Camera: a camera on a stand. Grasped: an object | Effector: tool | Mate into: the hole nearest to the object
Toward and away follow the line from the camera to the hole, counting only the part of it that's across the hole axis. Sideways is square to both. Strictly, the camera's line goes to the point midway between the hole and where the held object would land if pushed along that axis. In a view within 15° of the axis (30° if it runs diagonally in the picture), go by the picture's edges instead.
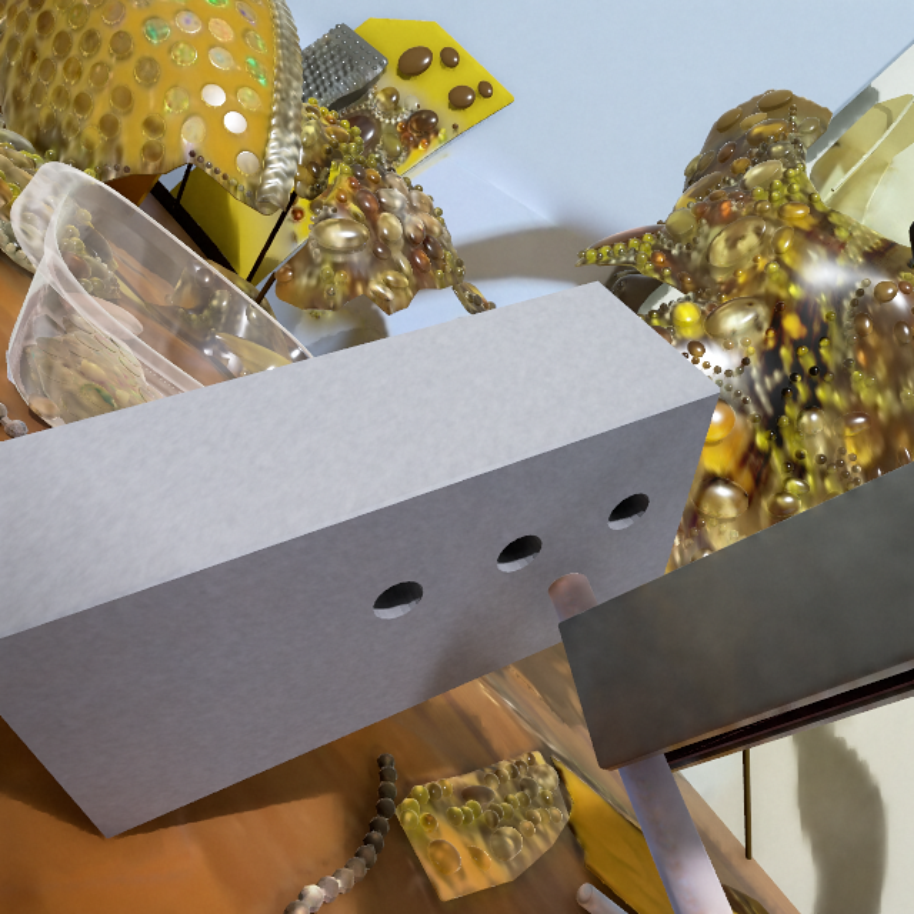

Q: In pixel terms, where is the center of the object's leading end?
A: [566, 583]
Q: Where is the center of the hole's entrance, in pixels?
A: [519, 553]
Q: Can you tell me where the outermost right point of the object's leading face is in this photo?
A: [585, 574]
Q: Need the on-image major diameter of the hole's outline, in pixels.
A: 51
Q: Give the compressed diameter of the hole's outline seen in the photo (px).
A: 27
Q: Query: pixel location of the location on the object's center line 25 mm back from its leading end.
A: [623, 720]
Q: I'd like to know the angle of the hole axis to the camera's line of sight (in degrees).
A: 58
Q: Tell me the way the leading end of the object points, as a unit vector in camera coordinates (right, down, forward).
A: [-0.27, -0.75, 0.60]
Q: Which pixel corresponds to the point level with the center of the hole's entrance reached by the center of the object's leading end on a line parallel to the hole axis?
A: [542, 549]
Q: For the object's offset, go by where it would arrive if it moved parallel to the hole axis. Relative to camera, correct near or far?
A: Near
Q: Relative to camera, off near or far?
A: Far
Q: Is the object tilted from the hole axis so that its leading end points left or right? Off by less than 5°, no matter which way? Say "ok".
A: Right
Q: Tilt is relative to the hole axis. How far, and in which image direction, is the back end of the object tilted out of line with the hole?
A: 12° to the left
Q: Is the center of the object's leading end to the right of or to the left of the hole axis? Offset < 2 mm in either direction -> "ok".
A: Right
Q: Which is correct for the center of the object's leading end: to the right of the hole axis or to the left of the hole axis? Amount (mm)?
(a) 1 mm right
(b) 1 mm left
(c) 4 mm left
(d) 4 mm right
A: d
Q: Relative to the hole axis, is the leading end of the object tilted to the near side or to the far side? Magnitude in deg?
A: 2° to the near side
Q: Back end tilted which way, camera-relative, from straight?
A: Away from the camera.
